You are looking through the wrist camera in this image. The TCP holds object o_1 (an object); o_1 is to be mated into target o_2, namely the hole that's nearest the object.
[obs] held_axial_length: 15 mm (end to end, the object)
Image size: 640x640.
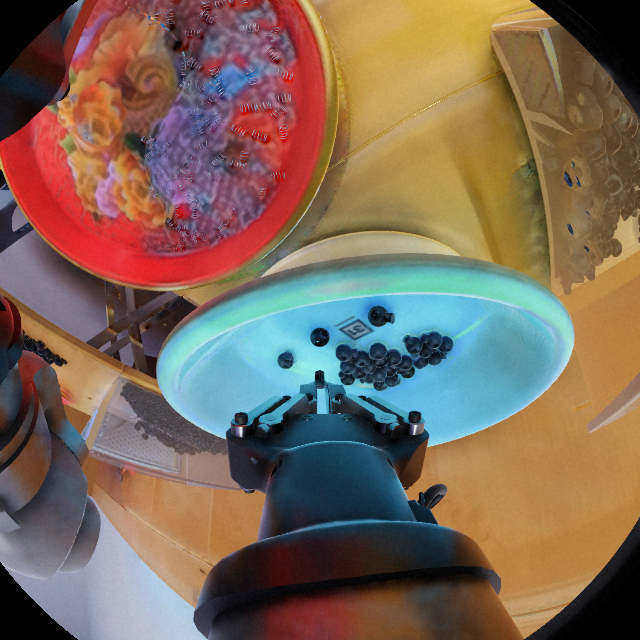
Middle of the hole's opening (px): (319, 343)
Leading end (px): (319, 370)
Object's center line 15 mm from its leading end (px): (319, 386)
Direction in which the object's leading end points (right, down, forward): [-0.02, -0.80, 0.60]
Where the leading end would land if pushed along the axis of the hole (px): (319, 344)
